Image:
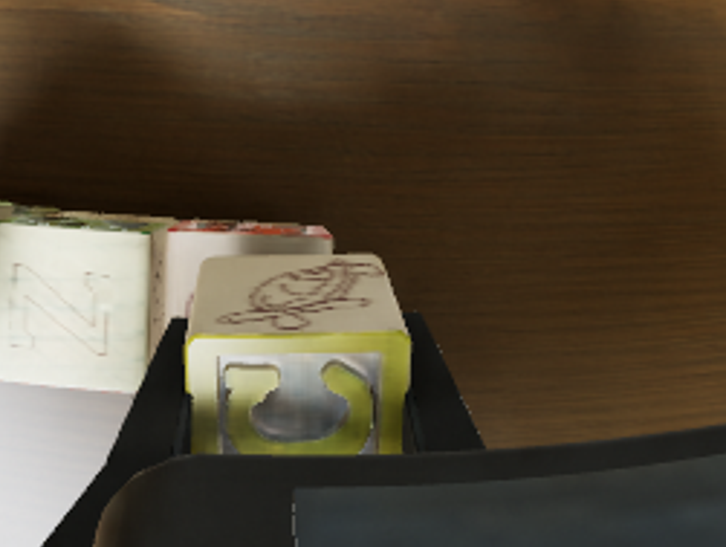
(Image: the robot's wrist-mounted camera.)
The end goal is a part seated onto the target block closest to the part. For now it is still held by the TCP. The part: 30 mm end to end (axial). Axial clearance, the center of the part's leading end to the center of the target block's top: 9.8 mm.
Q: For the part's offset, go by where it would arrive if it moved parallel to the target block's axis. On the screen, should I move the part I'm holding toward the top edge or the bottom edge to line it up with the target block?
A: top
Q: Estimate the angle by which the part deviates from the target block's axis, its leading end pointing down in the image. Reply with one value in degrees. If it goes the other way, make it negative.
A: -15
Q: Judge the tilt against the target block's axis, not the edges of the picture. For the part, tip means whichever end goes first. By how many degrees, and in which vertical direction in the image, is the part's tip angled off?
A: 15° up
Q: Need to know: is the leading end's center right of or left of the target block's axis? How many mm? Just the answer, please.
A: 7.6 mm right
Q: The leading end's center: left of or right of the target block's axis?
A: Right
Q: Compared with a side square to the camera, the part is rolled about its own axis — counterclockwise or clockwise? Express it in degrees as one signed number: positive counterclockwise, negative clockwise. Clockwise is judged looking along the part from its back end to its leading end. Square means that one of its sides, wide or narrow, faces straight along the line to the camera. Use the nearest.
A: -4
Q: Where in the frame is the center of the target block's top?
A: (246,316)
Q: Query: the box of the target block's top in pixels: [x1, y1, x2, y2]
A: [162, 228, 331, 400]
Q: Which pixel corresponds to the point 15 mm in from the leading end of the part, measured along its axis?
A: (294,379)
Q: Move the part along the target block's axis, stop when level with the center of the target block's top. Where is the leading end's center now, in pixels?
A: (289,327)
